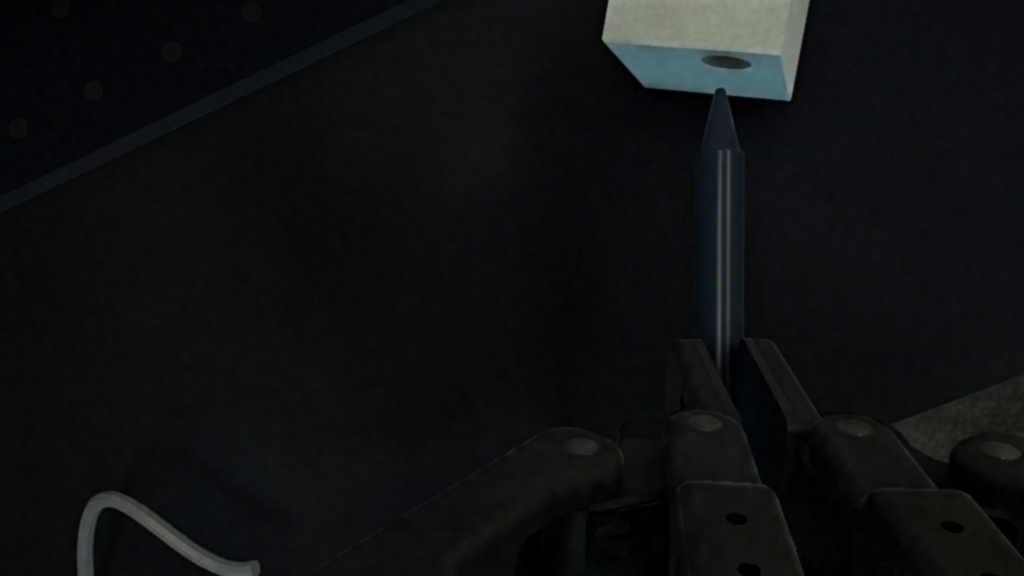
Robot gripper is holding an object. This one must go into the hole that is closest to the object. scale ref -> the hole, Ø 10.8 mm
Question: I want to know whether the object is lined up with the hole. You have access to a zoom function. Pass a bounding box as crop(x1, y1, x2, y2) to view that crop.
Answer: crop(570, 0, 880, 310)
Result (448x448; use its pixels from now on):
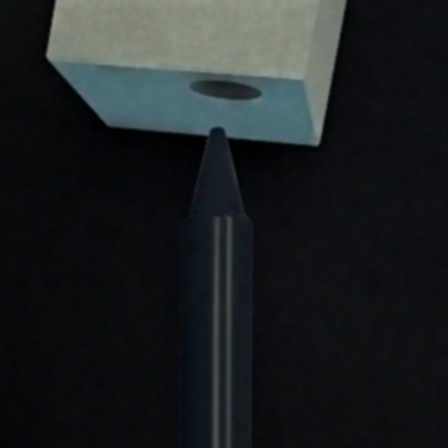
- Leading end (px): [217, 128]
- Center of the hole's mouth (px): [225, 90]
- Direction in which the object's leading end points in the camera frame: [0.04, -0.99, 0.12]
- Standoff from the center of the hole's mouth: 7.2 mm
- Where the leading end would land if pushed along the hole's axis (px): [226, 79]
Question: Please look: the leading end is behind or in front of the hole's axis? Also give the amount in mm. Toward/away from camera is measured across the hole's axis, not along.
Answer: In front, 6.3 mm
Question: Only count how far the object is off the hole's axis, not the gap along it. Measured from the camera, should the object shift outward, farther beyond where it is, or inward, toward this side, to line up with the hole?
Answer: Outward
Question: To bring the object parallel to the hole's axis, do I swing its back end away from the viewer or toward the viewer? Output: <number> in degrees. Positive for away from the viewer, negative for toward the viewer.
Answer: 8
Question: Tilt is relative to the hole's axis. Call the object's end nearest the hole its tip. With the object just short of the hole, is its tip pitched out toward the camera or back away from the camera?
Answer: Back away from the camera
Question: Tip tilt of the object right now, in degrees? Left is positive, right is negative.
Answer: +9°
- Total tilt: 12°
